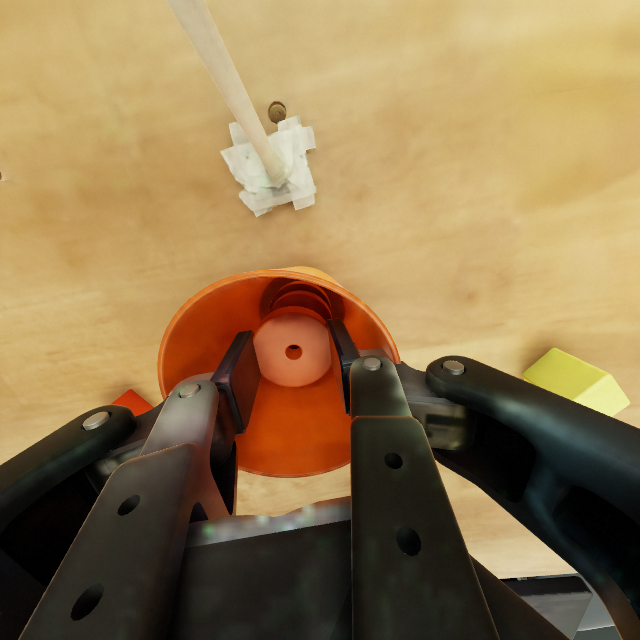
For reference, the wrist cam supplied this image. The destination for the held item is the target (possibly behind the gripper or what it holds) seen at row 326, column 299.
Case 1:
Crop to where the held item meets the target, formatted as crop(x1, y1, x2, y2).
crop(230, 260, 360, 390)
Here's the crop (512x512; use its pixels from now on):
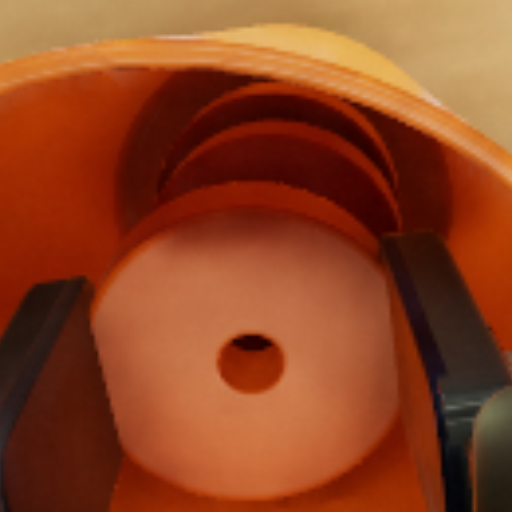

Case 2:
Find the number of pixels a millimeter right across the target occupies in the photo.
7.1

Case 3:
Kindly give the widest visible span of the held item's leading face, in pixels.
308 px

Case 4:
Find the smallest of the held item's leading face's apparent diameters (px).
274 px

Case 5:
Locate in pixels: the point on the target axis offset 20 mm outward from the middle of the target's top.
[258, 323]

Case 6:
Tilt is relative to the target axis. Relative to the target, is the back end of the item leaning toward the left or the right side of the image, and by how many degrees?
Toward the right side, 6 degrees

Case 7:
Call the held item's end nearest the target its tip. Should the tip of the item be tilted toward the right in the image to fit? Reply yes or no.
yes

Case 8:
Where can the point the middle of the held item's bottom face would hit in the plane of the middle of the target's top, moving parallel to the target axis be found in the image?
[268, 262]

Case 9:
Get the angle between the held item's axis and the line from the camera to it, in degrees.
27°

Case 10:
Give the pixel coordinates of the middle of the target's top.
[273, 262]

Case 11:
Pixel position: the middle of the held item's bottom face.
[252, 324]

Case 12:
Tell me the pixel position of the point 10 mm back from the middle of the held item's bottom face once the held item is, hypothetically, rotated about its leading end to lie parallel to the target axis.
[241, 364]

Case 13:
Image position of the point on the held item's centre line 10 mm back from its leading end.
[250, 365]

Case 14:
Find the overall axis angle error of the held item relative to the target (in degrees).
6°
